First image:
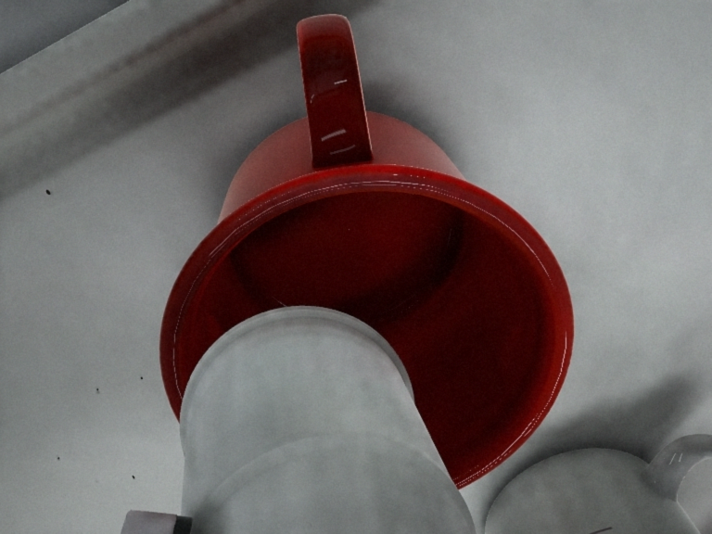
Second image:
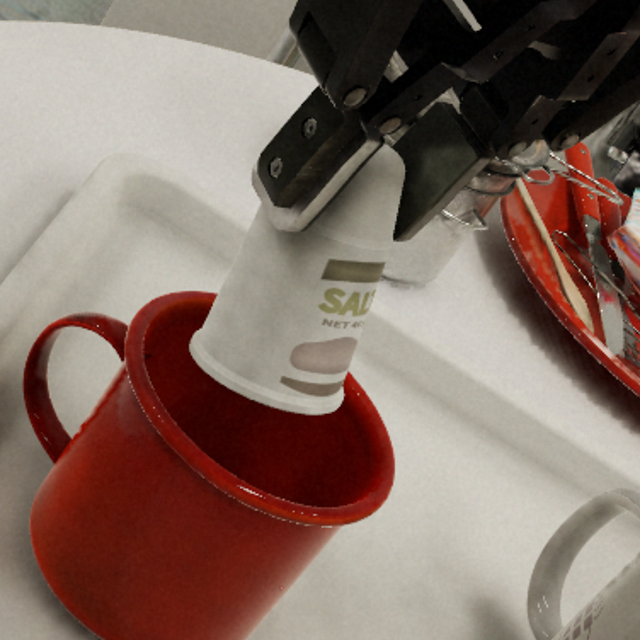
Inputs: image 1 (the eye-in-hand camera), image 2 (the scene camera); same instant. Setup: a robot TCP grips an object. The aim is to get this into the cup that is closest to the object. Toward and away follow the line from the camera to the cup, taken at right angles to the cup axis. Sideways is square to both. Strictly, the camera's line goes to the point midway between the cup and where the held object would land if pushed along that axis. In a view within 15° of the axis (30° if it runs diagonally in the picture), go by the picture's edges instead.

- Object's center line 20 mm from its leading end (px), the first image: [309, 466]
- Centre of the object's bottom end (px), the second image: [265, 373]

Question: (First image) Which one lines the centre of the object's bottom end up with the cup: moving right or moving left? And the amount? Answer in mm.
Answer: 15.9 mm right

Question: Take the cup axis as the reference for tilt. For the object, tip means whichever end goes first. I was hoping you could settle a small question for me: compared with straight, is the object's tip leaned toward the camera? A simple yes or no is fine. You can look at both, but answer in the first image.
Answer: No

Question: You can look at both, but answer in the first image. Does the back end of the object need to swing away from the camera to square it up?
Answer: Yes
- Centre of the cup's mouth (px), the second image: [269, 399]
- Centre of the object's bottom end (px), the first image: [300, 417]
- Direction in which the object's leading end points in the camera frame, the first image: [-0.17, -0.17, 0.97]

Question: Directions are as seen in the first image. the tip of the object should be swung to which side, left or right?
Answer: right
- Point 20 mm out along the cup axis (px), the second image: [304, 351]
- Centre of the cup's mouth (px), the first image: [372, 369]
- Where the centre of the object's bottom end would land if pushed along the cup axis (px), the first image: [300, 372]
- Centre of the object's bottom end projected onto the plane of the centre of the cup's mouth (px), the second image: [238, 410]

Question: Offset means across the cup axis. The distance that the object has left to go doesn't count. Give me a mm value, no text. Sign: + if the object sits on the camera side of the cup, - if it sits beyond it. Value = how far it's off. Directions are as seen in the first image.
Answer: 1.1

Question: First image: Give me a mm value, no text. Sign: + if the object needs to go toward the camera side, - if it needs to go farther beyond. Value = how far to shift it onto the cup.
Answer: -1.1
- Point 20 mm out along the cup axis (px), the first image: [383, 429]
